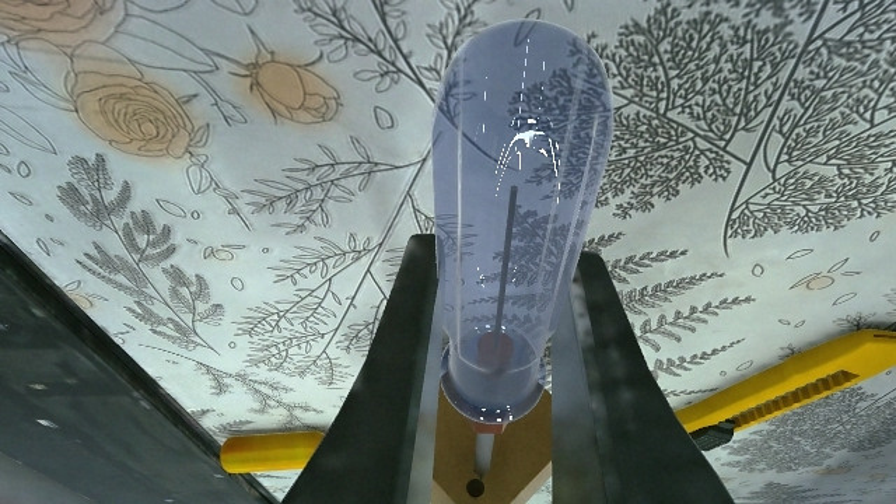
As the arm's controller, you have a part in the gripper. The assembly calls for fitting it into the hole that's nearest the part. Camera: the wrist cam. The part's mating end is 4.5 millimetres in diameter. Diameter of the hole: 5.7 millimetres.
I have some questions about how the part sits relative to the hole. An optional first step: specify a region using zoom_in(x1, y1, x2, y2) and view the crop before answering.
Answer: zoom_in(420, 364, 560, 504)
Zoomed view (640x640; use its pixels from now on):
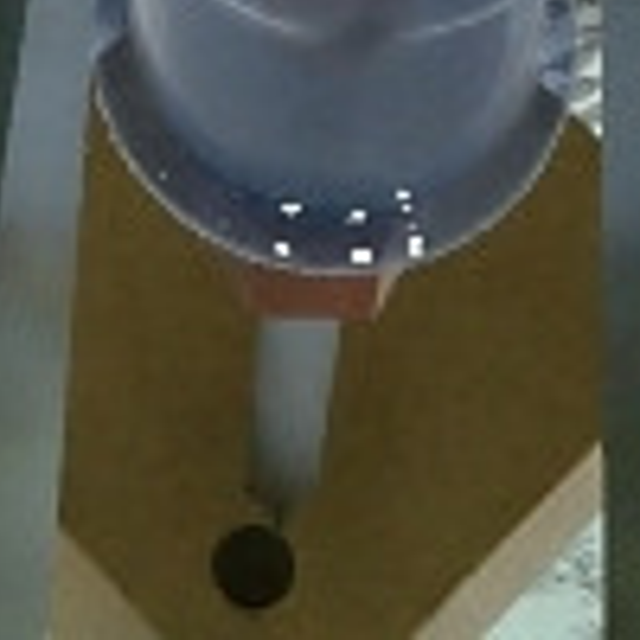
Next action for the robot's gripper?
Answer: Swing the part's back end 2° farther from the camera, pivoting on its leading end. Move the part 1.0 mm left and 2.3 mm closer to the camera. Then guide it straight in.
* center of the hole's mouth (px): [253, 567]
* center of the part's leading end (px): [277, 508]
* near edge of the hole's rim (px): [246, 609]
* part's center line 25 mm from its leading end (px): [290, 403]
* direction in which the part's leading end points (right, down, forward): [0.01, 0.54, 0.84]
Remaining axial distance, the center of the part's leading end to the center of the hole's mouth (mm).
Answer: Unclear when looking along the axis: probably 0 to 21 mm. A side view would help.
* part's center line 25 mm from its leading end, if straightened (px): [297, 389]
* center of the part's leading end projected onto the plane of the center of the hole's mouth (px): [273, 536]
